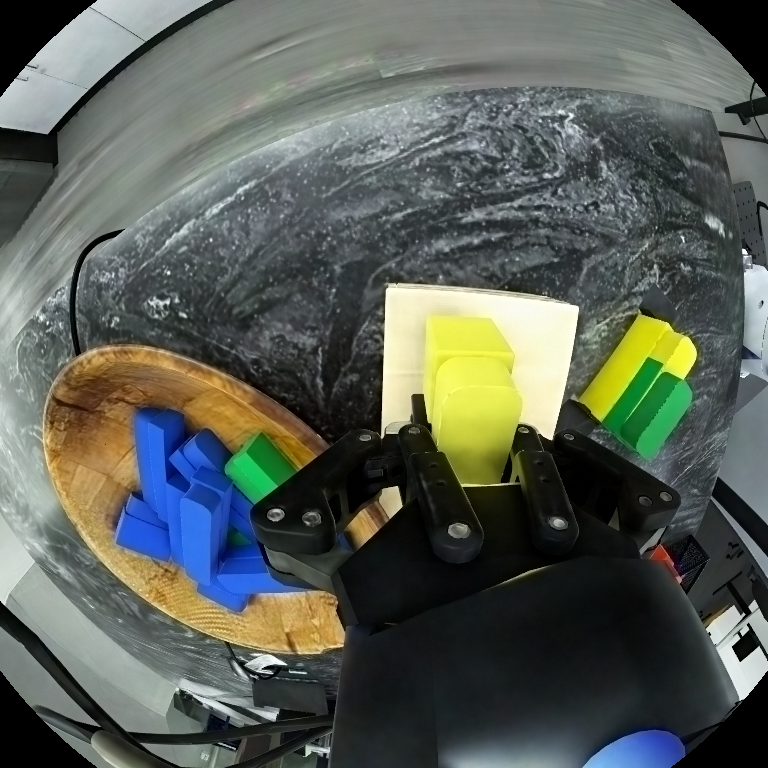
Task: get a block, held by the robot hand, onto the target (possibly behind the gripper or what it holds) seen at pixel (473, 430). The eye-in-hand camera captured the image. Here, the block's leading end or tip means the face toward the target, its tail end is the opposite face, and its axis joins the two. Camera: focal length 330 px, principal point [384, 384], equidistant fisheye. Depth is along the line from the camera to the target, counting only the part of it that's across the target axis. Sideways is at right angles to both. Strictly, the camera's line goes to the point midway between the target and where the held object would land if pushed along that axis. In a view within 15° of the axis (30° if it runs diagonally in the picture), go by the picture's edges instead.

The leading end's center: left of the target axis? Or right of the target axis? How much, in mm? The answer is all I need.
Left, 5.7 mm
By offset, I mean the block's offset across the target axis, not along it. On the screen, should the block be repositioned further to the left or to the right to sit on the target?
It should be repositioned further to the right.
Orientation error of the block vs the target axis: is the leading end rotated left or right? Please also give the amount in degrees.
Right, 5°
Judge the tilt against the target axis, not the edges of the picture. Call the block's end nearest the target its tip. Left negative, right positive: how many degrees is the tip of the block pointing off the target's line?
5°
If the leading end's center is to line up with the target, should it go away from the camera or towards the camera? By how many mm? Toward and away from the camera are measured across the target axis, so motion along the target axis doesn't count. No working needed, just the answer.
Away, 28.8 mm
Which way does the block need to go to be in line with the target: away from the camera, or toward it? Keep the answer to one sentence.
It needs to go away from the camera.
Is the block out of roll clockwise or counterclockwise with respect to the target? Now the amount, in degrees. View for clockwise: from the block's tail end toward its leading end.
Counterclockwise, 2°
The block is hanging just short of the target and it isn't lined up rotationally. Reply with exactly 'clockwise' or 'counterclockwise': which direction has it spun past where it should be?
counterclockwise
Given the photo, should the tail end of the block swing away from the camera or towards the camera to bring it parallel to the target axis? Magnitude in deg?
Towards, 10°
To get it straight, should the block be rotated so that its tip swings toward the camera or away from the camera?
Away from the camera
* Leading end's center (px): [451, 400]
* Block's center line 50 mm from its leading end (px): [464, 468]
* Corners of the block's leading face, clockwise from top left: [426, 315], [492, 317], [467, 463], [417, 463]
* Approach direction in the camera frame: [0.04, -0.35, 0.93]
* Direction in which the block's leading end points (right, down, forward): [0.05, -0.52, 0.85]
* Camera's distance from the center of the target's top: 20.1 cm
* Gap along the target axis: 10.4 mm
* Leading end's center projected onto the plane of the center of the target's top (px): [448, 393]
